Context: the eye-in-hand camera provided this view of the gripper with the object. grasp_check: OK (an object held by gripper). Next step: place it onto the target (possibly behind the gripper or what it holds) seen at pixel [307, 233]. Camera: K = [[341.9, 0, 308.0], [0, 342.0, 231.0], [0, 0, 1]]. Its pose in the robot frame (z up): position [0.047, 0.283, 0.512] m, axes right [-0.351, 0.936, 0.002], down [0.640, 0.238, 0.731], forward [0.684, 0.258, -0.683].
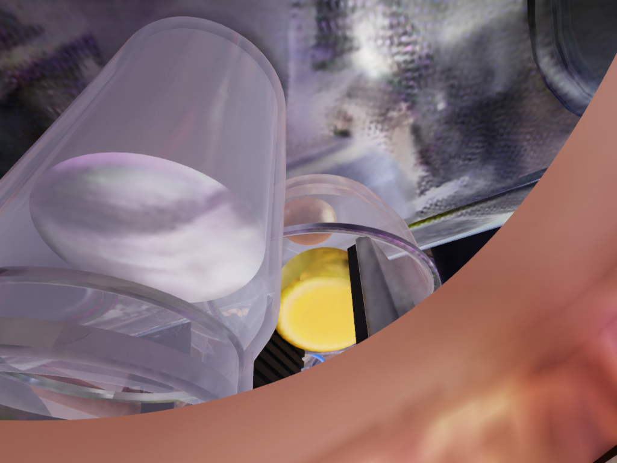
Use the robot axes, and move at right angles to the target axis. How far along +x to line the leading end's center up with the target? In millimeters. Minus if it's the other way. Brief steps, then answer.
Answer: Move right ≈ -5.5 mm, along [-0.37, 0.93, 0.00]
Move to the far side ≈ 9.0 mm, along [0.93, 0.37, 0.00]
x: -5.5 × -0.37 + 9.0 × 0.93 = 10.4 mm
Final answer: 10.4
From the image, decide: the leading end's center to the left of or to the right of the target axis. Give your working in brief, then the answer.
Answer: Leading end at (323, 286), target at (307, 233)
Gap along the axis ≈ 32.1 mm
Pushed straight on, it lands at (320, 217)
Its miss has a component of 13.6 px right
Scale that way ≈ 2.48 px/mm
Offset = 13.6 / 2.48 = 5.5 mm
Final answer: right
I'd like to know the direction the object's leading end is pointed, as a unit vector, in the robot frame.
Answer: [0.25, 0.09, -0.97]
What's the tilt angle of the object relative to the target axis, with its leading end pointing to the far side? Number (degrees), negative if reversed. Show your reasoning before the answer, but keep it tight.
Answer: Leading end at (323, 286)
10 mm back along its center line: (324, 307)
If it were straight, that would be at (324, 313)
The difference has a component of 4.4 px to the near side
At about 1.67 px/mm, that's 4.4 / 1.67 = 2.6 mm
Its rear end leans asin(2.6 / 10) = 15° that way, so its leading end points to the far side
Final answer: 15
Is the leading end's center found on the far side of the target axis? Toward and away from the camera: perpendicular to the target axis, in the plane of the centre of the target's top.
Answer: no
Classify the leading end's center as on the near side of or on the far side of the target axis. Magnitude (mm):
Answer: near side, 9.0 mm
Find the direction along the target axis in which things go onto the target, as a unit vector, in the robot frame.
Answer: [0.00, 0.00, -1.00]
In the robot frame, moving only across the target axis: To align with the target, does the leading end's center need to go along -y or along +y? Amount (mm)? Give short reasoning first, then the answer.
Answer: Move right ≈ -5.5 mm, along [-0.37, 0.93, 0.00]
Move to the far side ≈ 9.0 mm, along [0.93, 0.37, 0.00]
y: -5.5 × 0.93 + 9.0 × 0.37 = -1.8 mm
Final answer: -y, 1.8 mm
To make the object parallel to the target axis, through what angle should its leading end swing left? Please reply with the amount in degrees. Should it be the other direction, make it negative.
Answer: -1
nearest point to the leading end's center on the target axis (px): (307, 300)
